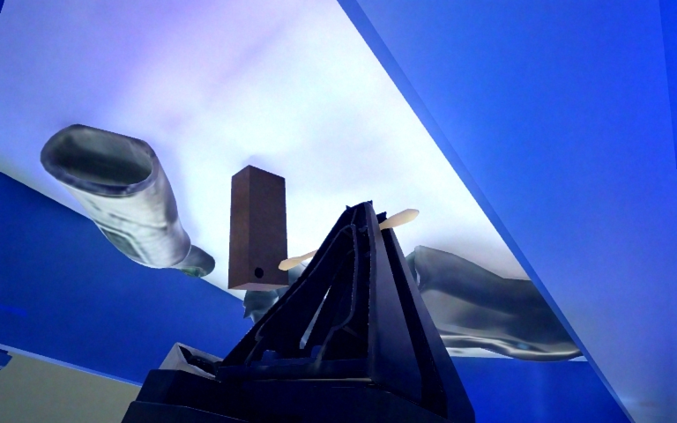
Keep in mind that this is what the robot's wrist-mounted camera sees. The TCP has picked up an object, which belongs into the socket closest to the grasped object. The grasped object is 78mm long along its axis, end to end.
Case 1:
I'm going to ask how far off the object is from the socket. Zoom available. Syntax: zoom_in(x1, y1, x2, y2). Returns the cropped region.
zoom_in(220, 220, 320, 320)
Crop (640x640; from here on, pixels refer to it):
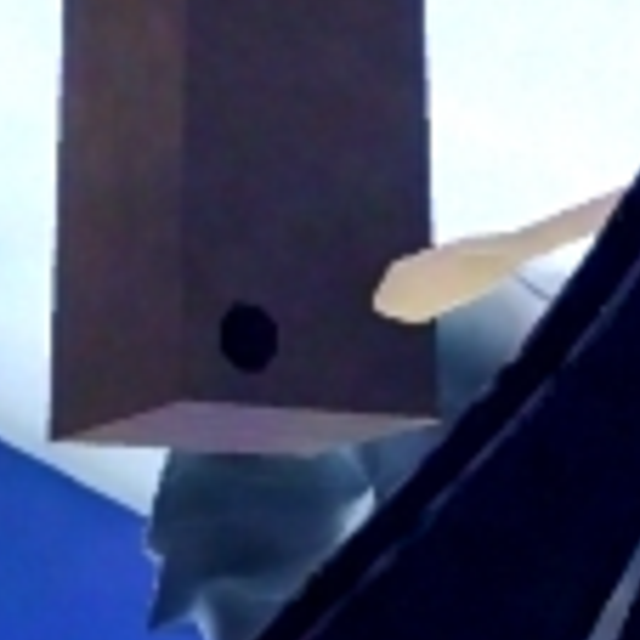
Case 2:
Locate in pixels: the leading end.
[381, 302]
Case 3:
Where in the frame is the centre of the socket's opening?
[248, 337]
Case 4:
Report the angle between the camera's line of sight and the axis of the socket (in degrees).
37
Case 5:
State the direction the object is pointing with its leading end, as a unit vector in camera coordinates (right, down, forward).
[-0.75, 0.36, 0.56]
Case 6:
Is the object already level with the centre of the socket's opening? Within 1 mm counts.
no
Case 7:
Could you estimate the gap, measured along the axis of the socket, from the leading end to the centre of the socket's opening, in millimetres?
14.1
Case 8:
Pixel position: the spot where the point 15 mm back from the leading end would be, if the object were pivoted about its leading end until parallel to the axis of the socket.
[510, 260]
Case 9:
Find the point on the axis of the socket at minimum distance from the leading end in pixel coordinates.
[358, 301]
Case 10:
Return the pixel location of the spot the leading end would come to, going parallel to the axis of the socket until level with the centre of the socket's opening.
[271, 338]
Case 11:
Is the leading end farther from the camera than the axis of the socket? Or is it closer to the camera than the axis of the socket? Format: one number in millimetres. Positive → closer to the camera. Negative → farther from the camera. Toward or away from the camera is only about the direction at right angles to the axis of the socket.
-2.1
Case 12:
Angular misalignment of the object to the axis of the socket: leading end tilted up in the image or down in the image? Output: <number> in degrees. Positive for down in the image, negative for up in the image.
+3
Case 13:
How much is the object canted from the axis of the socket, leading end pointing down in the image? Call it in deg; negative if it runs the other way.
+3
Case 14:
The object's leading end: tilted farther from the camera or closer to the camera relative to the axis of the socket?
closer
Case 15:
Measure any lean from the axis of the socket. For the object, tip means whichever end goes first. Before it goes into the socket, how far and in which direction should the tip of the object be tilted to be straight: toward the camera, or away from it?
2° away from the camera
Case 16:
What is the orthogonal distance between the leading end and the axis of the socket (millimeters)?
2.2
